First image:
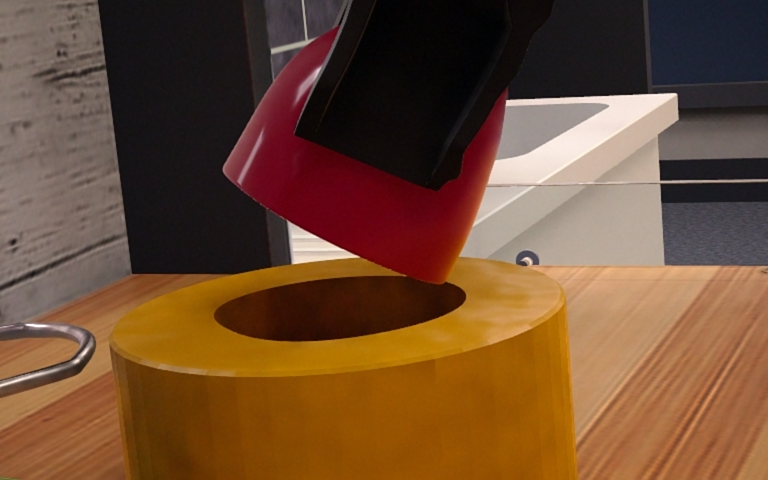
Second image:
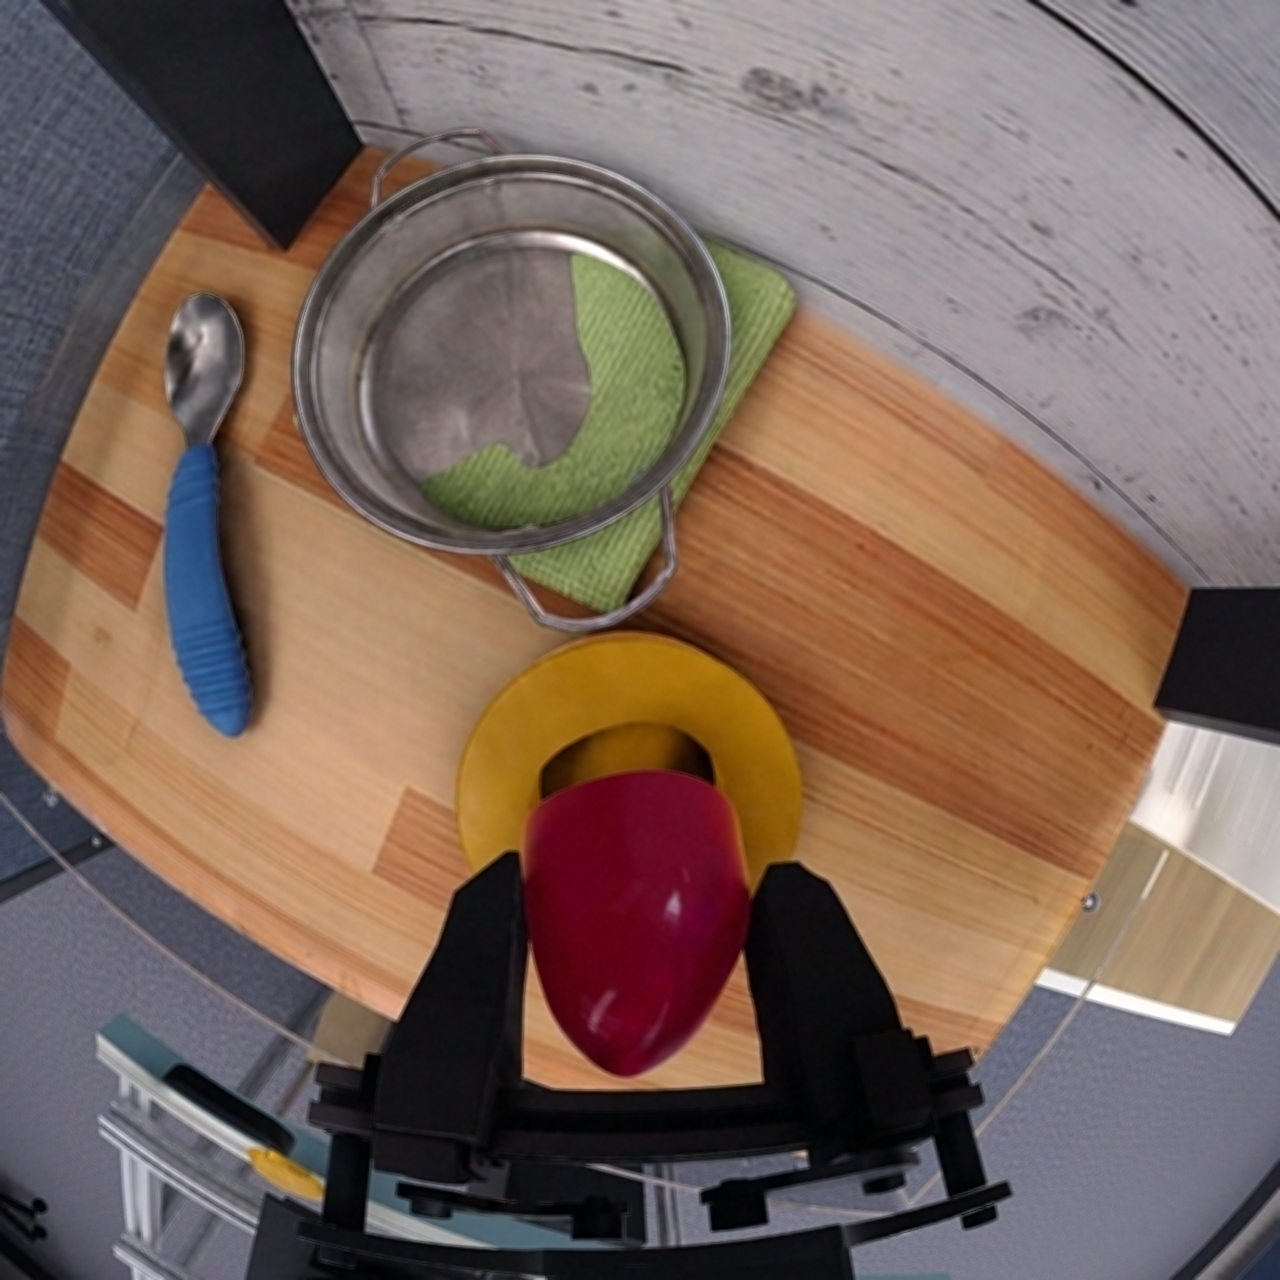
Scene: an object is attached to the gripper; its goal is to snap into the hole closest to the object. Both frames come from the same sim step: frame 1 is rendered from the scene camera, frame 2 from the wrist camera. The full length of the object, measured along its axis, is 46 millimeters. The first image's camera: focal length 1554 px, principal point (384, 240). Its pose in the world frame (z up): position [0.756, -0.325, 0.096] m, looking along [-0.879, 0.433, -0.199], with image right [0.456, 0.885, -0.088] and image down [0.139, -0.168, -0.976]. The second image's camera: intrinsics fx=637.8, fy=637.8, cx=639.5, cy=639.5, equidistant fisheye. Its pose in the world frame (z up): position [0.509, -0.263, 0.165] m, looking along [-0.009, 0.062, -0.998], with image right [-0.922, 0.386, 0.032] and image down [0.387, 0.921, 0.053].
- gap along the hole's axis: 13.7 mm
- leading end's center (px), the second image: (632, 839)
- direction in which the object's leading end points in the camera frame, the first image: [-0.45, 0.89, 0.11]
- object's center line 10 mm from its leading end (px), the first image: (357, 172)
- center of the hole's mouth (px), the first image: (337, 305)
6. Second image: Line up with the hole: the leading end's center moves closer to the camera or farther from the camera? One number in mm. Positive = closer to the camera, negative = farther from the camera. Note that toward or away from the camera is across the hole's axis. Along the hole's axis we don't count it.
0.3
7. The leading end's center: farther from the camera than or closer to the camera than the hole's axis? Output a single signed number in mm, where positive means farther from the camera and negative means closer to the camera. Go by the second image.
0.3
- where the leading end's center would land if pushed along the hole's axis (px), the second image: (630, 817)
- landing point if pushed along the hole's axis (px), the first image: (338, 305)
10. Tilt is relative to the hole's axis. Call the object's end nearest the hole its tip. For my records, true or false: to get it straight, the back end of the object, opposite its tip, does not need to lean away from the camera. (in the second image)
True
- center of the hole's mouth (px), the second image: (629, 816)
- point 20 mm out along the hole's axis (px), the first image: (325, 189)
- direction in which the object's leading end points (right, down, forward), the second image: [-0.05, -0.57, 0.82]
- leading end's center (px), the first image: (331, 225)
